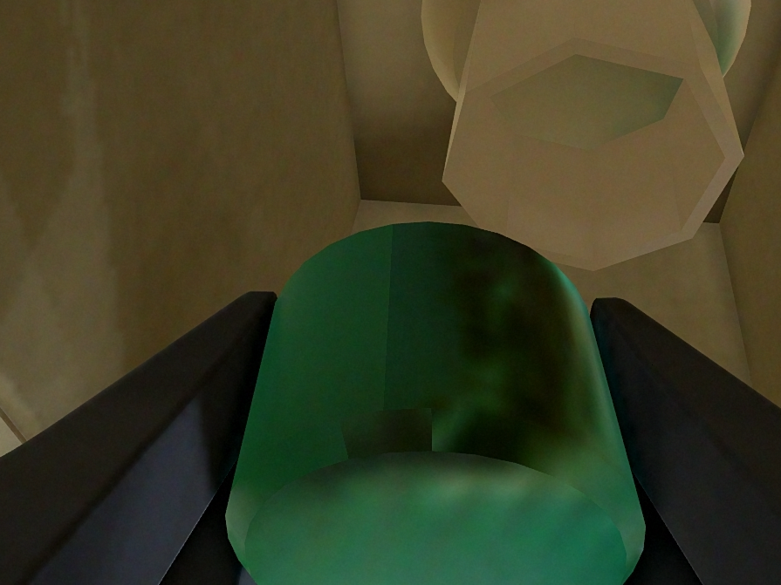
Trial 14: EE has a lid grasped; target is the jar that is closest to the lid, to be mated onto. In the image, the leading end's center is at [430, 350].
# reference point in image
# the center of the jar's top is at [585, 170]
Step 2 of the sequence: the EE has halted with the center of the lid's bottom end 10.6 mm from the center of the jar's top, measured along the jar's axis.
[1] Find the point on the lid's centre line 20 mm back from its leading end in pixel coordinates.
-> [428, 532]
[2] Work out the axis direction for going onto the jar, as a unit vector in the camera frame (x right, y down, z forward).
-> [0.15, -0.71, 0.69]
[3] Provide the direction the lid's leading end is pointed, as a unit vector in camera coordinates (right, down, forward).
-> [0.04, -0.60, 0.80]
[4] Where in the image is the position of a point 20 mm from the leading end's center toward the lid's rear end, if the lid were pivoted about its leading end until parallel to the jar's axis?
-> [398, 548]
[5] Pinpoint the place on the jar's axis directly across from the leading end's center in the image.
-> [587, 252]
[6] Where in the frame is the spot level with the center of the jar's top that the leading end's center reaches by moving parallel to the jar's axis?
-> [443, 272]
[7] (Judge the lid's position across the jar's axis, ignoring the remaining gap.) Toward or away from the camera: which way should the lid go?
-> Toward the camera
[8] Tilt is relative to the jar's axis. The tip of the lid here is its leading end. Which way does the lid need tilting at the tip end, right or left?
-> Right
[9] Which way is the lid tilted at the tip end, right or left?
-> Left
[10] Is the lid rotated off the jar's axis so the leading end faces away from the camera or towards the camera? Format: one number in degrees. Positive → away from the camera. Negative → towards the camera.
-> 8
